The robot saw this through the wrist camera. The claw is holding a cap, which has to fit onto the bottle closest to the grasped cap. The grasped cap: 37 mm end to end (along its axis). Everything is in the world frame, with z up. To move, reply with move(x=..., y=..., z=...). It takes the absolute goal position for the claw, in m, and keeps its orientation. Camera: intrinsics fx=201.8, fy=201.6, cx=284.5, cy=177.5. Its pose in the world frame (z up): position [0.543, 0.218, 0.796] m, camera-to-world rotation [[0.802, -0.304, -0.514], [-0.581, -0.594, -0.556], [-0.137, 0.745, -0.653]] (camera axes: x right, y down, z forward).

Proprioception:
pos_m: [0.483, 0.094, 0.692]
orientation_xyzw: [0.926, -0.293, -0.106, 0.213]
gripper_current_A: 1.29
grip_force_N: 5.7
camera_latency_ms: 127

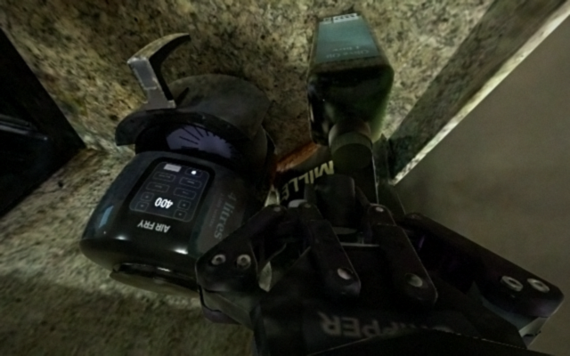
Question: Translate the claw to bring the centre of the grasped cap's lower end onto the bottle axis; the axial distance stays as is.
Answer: move(x=0.503, y=0.106, z=0.692)
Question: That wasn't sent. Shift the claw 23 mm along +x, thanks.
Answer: move(x=0.506, y=0.094, z=0.692)
